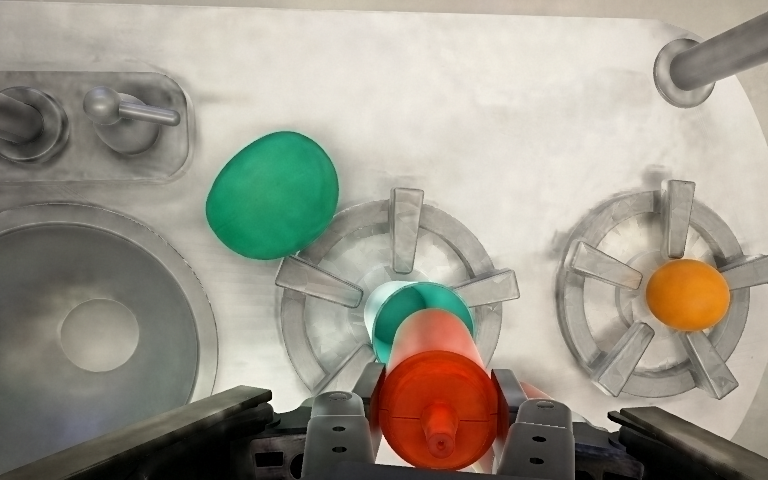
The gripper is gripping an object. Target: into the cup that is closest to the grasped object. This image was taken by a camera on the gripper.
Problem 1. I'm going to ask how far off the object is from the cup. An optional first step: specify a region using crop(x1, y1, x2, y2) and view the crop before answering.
crop(300, 110, 670, 480)
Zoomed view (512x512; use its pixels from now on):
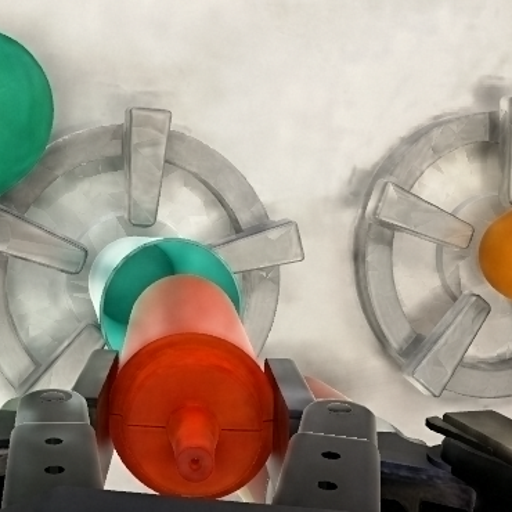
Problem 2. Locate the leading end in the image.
[183, 328]
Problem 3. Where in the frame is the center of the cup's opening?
[172, 311]
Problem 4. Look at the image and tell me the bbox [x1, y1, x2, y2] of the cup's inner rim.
[103, 241, 239, 380]
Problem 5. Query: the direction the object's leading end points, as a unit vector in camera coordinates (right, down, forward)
[0.07, -0.02, 1.00]
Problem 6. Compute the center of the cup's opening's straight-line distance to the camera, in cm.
25.6 cm
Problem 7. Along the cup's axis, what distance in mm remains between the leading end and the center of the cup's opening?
10.3 mm
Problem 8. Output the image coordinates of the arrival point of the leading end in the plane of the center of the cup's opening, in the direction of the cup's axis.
[175, 322]
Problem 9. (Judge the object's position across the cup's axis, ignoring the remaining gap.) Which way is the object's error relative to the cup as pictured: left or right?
Right
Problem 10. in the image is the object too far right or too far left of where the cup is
too far right
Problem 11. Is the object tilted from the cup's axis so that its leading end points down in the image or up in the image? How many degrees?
Up, 1°
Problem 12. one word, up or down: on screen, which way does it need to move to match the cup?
up
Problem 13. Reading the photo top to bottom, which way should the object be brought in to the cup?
Toward the top
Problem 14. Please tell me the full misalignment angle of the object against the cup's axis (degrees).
14°
